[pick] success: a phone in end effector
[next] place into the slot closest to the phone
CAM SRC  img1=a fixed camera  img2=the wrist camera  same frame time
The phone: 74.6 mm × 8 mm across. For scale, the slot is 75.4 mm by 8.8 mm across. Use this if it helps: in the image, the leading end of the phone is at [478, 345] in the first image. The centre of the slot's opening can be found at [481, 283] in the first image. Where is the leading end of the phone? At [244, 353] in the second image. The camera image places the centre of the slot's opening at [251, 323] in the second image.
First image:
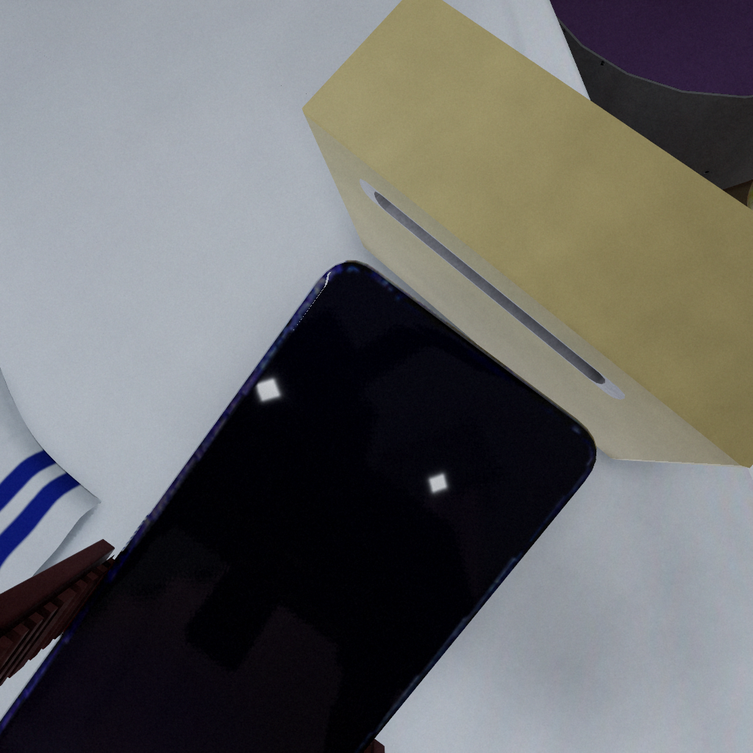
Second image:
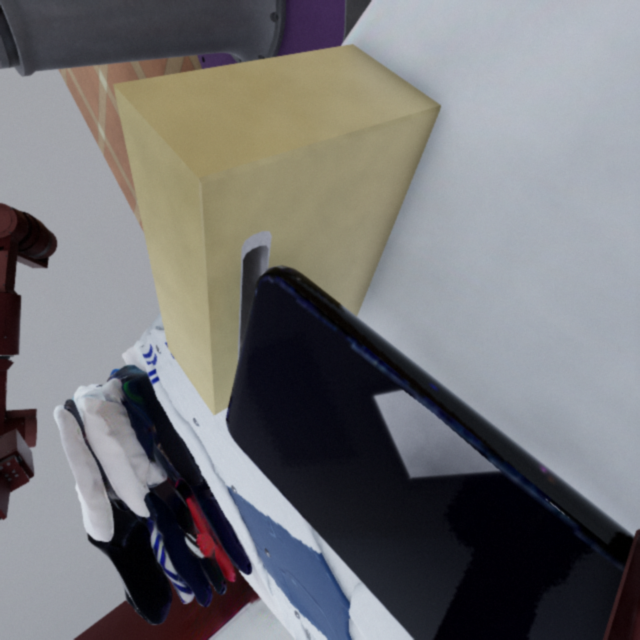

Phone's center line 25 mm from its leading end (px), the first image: [410, 433]
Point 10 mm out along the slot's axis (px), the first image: [455, 312]
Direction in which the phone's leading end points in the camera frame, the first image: [0.60, -0.80, -0.09]
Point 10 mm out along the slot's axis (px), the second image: [267, 343]
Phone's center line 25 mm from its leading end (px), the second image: [301, 408]
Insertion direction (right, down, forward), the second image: [-0.62, -0.69, 0.38]
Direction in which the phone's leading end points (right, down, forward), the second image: [-0.71, -0.59, 0.38]
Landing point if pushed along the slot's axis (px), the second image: [219, 320]
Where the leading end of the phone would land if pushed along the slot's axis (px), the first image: [523, 296]
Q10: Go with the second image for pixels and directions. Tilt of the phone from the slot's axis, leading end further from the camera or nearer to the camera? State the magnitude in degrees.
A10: 2.1° further
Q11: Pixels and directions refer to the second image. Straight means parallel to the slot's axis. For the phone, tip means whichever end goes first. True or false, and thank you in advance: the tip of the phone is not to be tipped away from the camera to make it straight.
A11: True
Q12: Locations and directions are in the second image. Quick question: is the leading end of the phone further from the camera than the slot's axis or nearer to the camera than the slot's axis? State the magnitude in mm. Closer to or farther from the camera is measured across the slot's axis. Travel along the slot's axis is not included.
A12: 15.0 mm nearer
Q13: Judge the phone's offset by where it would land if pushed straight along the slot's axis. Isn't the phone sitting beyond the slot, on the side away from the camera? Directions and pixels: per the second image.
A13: No
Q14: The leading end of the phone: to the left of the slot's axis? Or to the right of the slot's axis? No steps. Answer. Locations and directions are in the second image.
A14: Left
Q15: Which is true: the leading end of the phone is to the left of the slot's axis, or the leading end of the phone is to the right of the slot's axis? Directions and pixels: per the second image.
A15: Left
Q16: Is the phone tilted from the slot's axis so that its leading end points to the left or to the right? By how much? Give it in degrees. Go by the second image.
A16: 7.5° left
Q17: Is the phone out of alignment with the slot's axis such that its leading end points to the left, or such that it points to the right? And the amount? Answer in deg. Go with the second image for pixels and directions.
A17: 7.5° left
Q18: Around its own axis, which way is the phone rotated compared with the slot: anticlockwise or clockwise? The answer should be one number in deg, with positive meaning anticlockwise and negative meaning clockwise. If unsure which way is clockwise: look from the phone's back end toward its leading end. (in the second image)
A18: -13.2
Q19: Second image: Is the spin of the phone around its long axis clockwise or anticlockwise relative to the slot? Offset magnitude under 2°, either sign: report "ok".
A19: Clockwise
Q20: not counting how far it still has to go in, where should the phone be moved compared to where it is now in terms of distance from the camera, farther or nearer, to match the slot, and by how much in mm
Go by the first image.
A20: farther, 14.1 mm
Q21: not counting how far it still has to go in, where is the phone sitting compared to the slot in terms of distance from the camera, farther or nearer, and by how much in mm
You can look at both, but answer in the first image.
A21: nearer, 14.1 mm
